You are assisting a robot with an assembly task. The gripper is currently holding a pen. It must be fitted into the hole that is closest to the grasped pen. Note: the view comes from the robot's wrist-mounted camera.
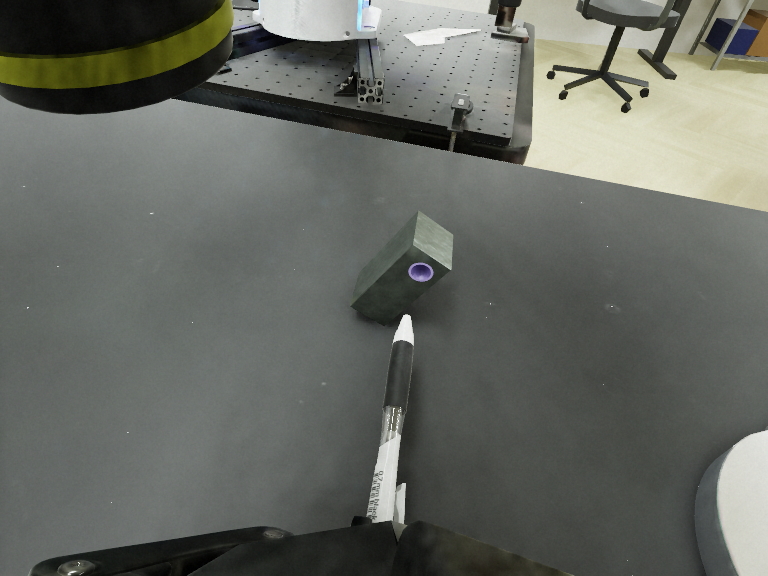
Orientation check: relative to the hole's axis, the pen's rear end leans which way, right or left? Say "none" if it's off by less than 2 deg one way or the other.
none

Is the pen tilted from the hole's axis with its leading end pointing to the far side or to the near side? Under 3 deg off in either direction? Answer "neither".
Near side

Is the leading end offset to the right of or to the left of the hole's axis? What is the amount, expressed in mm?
Left, 4.2 mm

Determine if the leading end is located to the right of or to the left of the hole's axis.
Left

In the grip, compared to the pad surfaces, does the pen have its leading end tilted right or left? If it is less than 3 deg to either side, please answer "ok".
ok

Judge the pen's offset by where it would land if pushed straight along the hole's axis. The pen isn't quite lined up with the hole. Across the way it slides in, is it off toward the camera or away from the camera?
away

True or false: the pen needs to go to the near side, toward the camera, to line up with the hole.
True

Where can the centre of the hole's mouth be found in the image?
(420, 272)

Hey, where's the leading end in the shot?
(406, 316)

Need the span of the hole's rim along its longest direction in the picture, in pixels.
20 px

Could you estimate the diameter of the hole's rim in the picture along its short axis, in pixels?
15 px

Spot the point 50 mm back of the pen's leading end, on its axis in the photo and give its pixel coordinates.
(395, 404)

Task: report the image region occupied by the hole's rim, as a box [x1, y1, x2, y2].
[410, 264, 430, 279]

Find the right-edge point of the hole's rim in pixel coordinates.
(430, 273)

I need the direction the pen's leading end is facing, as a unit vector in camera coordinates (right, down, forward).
[0.14, -0.74, 0.66]

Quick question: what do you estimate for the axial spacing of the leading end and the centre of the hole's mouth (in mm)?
33.3 mm

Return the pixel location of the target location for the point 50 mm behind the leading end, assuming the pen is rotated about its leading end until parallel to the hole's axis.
(394, 399)

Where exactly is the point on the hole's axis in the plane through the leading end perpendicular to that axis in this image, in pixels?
(415, 314)

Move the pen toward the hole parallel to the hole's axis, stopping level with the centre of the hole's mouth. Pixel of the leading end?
(413, 274)
